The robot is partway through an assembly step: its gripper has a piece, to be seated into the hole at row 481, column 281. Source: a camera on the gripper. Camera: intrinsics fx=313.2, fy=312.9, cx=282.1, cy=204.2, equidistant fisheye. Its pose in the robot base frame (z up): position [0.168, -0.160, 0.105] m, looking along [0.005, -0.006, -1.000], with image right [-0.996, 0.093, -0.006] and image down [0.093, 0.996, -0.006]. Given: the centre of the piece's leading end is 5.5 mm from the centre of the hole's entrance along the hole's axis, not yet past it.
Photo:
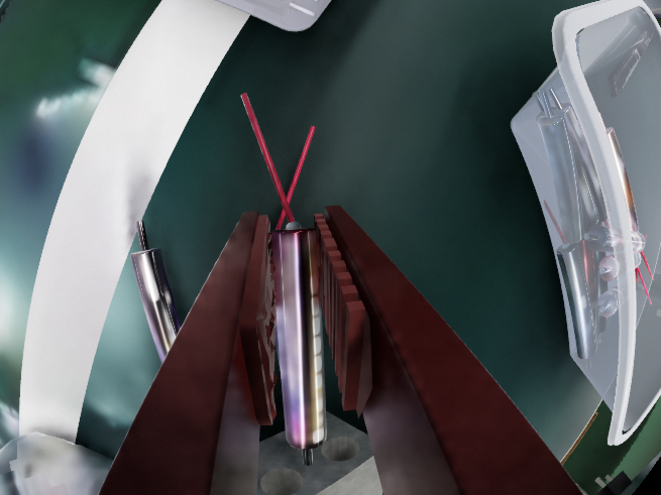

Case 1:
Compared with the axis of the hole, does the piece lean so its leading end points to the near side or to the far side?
Near side
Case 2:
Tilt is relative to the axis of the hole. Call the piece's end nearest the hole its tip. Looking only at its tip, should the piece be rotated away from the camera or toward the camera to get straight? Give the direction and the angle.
Away from the camera, 4°
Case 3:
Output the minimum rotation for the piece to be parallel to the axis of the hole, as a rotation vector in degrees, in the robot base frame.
[-4, 0, 1]
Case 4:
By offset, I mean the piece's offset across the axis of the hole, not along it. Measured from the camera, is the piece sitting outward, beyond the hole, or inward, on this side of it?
Outward
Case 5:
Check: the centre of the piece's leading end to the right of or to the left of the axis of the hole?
Right
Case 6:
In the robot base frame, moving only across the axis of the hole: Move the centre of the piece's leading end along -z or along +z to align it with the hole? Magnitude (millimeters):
+z, 3 mm
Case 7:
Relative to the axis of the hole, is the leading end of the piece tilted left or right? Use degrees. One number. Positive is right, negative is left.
-1
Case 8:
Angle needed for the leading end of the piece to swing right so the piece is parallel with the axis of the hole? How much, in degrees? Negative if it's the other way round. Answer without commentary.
1
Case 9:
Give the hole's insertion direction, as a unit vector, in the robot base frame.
[0.00, 1.00, 0.00]
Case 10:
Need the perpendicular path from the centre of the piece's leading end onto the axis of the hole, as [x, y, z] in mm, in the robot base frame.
[8.2, 0.0, 2.6]
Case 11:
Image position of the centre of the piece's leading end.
(307, 463)
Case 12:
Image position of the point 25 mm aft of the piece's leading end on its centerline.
(303, 398)
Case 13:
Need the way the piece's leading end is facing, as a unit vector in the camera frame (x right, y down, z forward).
[0.07, 0.99, -0.08]
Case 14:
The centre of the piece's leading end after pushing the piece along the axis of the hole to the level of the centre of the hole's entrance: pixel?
(308, 474)
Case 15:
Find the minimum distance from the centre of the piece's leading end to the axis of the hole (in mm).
9 mm
